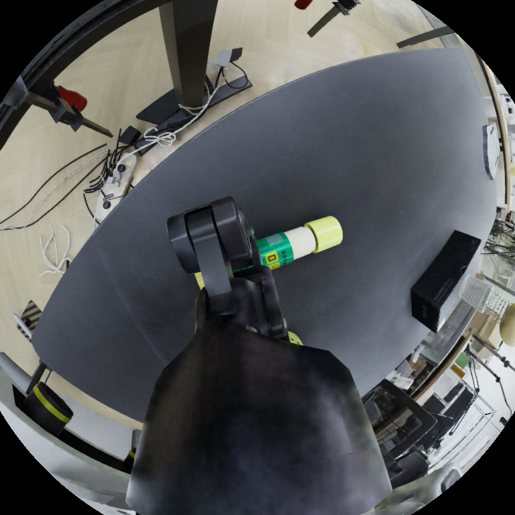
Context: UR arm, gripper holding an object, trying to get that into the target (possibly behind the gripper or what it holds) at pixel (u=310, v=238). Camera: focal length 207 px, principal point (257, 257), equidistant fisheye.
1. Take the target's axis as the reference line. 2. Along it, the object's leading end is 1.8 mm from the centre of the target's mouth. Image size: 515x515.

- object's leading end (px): (309, 238)
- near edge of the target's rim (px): (316, 236)
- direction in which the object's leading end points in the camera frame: [0.93, -0.34, 0.16]
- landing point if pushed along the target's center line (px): (310, 238)
